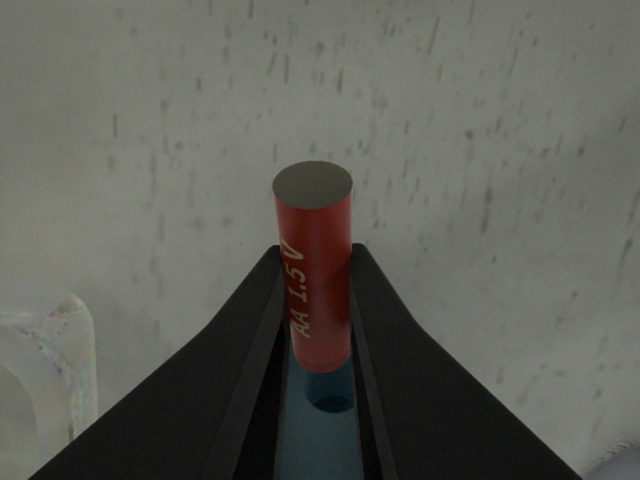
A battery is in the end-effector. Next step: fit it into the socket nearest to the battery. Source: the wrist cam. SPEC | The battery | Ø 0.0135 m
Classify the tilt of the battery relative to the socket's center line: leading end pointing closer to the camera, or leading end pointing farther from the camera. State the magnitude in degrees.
Closer, 1 deg
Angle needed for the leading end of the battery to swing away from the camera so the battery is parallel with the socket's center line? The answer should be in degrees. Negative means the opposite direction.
1
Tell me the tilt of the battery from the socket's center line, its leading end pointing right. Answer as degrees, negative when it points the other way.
0
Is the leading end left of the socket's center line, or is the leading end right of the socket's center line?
Left
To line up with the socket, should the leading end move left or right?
Right
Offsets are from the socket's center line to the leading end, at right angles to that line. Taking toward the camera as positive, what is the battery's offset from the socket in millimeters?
4.1 mm
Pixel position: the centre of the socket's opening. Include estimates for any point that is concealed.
(334, 382)
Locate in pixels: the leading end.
(322, 350)
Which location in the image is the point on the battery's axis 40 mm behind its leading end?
(314, 224)
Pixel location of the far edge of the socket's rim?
(332, 355)
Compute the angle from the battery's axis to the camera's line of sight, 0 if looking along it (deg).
34 deg
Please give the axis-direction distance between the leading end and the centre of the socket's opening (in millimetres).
22.8 mm
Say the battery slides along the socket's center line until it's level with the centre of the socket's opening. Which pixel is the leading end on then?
(324, 397)
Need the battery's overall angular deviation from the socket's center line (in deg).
1 deg
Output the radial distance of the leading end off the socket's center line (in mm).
5.0 mm
